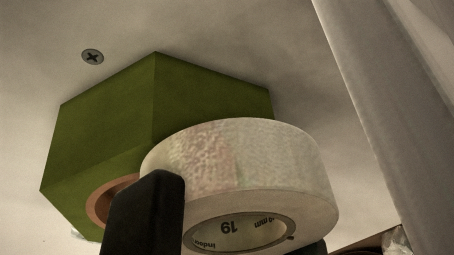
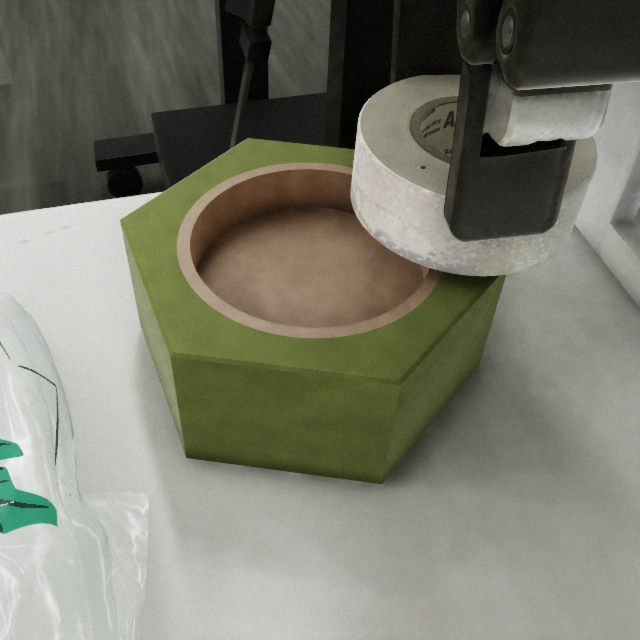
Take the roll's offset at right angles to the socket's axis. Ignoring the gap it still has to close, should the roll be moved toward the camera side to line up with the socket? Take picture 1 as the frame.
No
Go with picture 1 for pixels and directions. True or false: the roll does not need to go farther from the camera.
False
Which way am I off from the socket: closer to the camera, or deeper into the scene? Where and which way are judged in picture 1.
Closer to the camera.
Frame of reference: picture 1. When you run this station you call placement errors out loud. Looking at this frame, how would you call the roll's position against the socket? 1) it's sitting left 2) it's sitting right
2
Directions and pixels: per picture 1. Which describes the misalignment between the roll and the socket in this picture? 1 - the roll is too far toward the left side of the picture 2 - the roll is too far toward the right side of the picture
2
